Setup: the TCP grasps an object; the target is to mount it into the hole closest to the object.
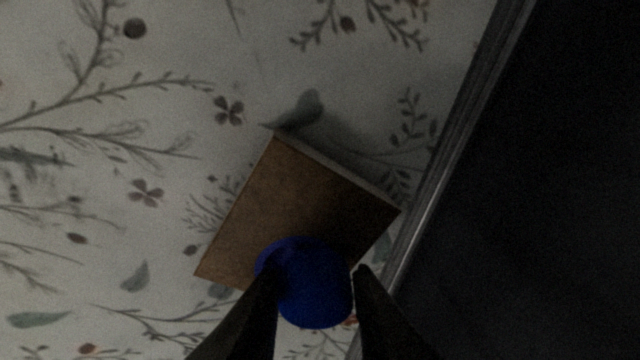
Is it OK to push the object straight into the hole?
Not yet. Swing the object's back end 7 deg to the right and 4 deg nearer to the camera, pivoting on its leading end. Shift the object 8.6 mm to the left and 2.3 mm further from the camera. Then guide it straight in.
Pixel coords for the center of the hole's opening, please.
x=297, y=269
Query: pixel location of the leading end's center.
x=316, y=271
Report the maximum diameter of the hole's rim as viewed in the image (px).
68
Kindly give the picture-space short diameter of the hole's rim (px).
50
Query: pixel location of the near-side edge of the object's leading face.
x=314, y=247
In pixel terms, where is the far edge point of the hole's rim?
x=300, y=293
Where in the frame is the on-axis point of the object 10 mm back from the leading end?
x=315, y=292
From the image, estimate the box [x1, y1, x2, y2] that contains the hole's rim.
[262, 242, 330, 293]
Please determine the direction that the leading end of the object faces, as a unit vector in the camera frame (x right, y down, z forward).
[-0.01, -0.47, 0.88]
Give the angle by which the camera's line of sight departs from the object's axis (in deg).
51
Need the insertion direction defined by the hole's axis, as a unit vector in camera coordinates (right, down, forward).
[-0.14, -0.40, 0.91]
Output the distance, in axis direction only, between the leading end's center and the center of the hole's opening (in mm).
5.1
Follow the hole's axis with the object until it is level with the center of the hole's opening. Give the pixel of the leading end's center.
x=314, y=263
